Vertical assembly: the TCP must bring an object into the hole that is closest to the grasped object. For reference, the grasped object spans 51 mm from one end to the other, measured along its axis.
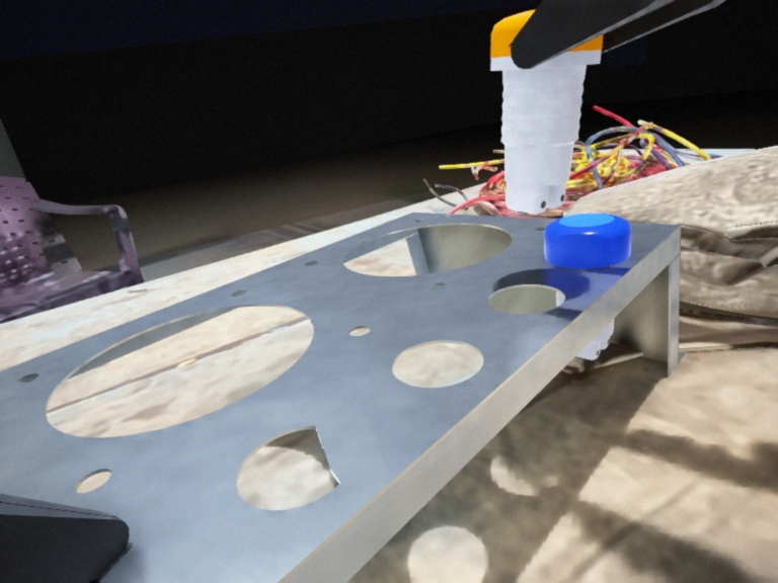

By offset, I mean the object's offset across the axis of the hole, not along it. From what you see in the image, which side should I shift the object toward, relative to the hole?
The left
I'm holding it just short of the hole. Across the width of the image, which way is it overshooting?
To the right.
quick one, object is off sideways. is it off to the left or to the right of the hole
to the right
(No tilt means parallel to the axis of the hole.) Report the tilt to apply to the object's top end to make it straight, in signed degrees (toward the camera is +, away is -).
-2°
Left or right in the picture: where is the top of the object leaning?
Right
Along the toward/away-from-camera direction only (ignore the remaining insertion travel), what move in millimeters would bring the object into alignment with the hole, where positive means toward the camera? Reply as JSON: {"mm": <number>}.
{"mm": 12.4}
